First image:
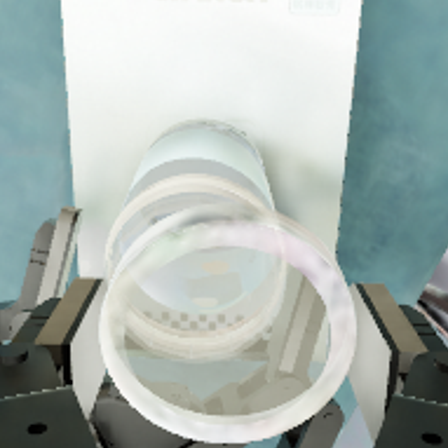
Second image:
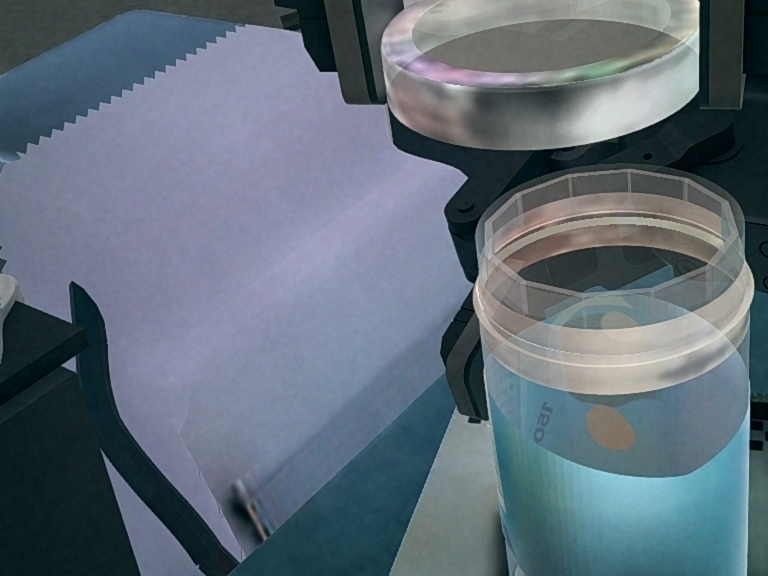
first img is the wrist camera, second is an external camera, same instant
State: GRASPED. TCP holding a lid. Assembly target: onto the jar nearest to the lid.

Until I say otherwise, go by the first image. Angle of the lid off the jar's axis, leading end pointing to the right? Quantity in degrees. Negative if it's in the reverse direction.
+0.4
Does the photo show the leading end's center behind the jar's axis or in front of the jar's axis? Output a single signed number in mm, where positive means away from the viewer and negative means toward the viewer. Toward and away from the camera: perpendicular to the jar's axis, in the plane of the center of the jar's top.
-8.6
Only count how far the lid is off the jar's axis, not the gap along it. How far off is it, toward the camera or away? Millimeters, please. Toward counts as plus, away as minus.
+8.6 mm
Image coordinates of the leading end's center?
[227, 317]
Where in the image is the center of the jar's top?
[194, 282]
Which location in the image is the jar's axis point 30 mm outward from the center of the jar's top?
[190, 336]
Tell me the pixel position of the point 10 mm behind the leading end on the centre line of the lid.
[227, 339]
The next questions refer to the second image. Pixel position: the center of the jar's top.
[607, 229]
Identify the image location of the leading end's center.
[543, 78]
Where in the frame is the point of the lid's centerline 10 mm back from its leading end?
[539, 25]
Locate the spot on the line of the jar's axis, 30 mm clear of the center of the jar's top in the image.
[600, 87]
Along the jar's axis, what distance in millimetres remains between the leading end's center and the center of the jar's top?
35.7 mm
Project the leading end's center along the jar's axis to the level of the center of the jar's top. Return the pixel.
[556, 251]
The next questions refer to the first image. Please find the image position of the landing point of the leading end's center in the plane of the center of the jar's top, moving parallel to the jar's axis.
[224, 255]
